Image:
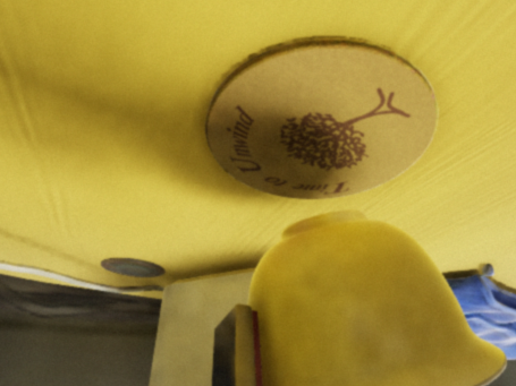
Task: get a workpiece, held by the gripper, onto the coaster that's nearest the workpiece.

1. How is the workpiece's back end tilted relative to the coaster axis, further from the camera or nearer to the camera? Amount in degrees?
Further, 14 deg

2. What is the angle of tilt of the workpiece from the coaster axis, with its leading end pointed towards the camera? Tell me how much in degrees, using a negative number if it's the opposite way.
14

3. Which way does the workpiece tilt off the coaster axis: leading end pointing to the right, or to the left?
Left

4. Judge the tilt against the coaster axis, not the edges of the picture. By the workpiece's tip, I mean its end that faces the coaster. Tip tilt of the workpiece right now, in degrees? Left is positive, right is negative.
+11°

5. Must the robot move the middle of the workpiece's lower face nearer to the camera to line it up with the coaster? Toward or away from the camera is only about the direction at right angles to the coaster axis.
Yes

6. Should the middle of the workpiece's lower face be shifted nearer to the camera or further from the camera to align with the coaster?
Nearer

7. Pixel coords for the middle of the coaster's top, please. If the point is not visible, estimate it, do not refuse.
[317, 145]

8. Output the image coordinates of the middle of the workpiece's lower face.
[322, 223]

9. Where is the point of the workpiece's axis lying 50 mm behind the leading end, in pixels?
[356, 356]

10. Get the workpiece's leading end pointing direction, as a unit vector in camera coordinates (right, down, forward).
[-0.21, -0.94, 0.27]

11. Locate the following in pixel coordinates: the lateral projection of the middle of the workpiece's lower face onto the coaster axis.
[320, 218]

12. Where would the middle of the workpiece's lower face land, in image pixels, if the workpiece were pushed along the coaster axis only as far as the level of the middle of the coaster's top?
[318, 151]

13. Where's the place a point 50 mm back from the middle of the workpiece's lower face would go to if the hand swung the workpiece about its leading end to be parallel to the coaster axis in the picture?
[328, 360]
